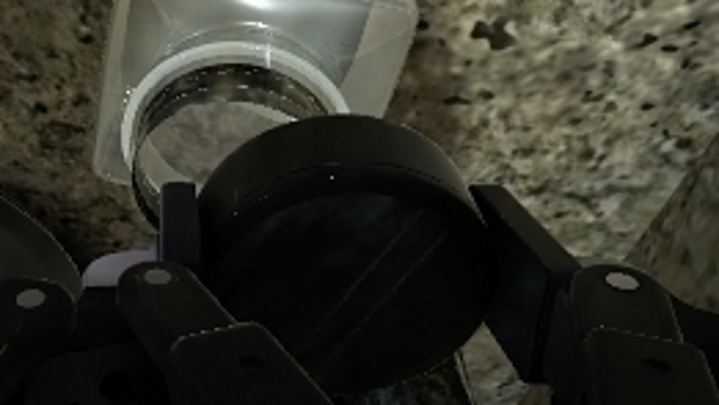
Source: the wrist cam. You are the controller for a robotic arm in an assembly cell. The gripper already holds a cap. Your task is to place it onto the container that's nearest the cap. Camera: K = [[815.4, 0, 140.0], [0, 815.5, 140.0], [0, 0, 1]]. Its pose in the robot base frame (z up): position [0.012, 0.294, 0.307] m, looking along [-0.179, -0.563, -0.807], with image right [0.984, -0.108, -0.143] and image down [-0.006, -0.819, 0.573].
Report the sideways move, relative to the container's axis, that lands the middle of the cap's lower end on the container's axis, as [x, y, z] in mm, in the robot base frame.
[-20.0, -3.7, 0.0]

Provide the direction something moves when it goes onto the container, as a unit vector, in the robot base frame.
[0.00, 0.00, -1.00]

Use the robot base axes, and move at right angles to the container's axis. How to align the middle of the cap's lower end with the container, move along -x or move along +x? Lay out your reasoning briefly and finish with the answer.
Move right ≈ -19.9 mm, along [1.00, -0.02, 0.00]
Move to the far side ≈ 4.1 mm, along [-0.02, -1.00, 0.00]
x: -19.9 × 1.0 + 4.1 × -0.02 = -20.0 mm
Answer: -x

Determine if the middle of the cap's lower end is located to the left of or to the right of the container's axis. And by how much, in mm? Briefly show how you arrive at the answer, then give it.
Leading end at (327, 229), container at (232, 187)
Gap along the axis ≈ 18.1 mm
Pushed straight on, it lands at (323, 174)
Its miss has a component of 91.0 px right
Scale that way ≈ 4.58 px/mm
Offset = 91.0 / 4.58 = 19.9 mm
Answer: right, 19.9 mm

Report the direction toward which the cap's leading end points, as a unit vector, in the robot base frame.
[-0.11, -0.03, -0.99]

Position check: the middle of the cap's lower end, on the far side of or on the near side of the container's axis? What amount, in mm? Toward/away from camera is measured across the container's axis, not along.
near side, 4.1 mm

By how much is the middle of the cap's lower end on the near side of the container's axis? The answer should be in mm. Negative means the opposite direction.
4.1

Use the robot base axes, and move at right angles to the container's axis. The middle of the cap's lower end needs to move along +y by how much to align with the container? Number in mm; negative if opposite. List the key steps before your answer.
Move right ≈ -19.9 mm, along [1.00, -0.02, 0.00]
Move to the far side ≈ 4.1 mm, along [-0.02, -1.00, 0.00]
y: -19.9 × -0.02 + 4.1 × -1.0 = -3.7 mm
Answer: -3.7

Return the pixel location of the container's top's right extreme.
(344, 189)

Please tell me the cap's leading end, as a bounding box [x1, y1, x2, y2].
[190, 111, 468, 327]

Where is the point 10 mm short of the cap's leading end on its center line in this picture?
(335, 262)

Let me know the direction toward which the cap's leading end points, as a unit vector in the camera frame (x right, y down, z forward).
[0.04, -0.54, 0.84]

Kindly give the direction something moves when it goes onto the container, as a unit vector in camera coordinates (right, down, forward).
[0.14, -0.57, 0.81]

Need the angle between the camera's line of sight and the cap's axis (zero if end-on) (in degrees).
40°

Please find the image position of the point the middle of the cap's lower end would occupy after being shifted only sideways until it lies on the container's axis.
(227, 241)

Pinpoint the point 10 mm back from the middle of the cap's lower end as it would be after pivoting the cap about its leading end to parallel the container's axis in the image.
(329, 263)
